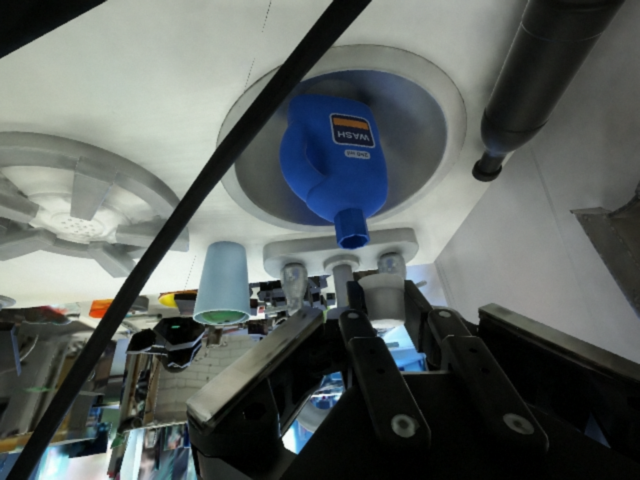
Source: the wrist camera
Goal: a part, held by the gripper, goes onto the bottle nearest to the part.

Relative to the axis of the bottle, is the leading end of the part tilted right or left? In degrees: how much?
6° right
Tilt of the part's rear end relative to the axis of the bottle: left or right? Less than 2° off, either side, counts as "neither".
left
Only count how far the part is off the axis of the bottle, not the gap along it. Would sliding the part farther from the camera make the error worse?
No
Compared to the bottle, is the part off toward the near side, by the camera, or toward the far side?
Toward the near side, 3 mm.
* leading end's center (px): x=380, y=282
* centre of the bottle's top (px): x=353, y=242
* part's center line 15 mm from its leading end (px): x=382, y=308
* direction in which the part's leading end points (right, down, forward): [0.00, -0.87, 0.49]
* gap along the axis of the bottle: 29 mm
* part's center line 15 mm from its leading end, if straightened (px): x=385, y=308
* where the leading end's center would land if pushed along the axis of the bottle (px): x=370, y=236
